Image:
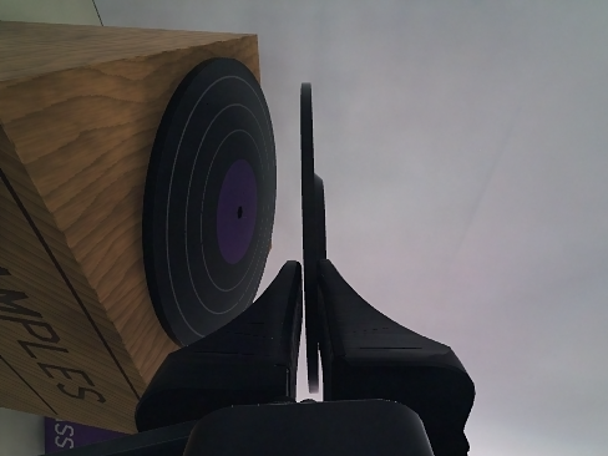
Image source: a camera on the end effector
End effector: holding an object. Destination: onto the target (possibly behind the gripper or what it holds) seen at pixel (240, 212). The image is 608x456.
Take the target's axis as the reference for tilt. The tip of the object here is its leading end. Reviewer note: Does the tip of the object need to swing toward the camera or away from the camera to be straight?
The tip needs to swing 7.9° away from the camera.

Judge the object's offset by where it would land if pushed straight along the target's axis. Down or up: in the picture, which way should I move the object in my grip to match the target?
up

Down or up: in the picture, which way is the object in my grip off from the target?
down

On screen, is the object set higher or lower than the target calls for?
lower

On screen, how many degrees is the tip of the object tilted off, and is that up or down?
8.4°, down

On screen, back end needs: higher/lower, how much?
Lower, 8.4°

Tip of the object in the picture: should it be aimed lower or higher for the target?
higher
